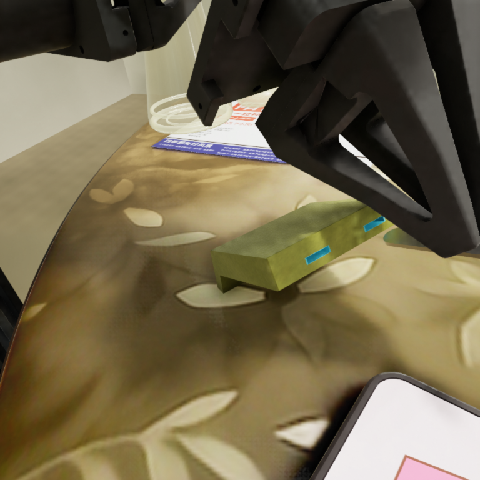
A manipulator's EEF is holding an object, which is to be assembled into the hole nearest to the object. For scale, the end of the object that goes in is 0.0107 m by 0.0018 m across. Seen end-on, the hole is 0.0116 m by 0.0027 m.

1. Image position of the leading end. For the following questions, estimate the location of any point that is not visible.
(386, 235)
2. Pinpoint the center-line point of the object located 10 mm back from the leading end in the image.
(406, 237)
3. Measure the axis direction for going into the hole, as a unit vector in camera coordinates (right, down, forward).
[-0.45, -0.03, 0.89]
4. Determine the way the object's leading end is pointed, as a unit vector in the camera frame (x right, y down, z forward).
[-0.47, -0.10, 0.88]
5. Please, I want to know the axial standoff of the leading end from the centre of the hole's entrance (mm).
5.2 mm
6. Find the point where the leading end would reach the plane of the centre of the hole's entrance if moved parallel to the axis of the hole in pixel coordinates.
(377, 235)
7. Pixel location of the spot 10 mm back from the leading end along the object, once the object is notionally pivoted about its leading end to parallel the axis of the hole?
(406, 235)
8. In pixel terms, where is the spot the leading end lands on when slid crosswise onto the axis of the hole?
(384, 223)
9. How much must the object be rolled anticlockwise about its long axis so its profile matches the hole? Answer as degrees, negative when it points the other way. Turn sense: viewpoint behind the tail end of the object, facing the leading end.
-13.8
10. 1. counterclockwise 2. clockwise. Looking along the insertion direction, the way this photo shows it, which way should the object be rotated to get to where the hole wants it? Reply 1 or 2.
2
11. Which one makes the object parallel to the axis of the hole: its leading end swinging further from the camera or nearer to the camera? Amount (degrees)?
further, 1.9 deg
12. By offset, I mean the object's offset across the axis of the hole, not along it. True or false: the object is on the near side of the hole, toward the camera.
False
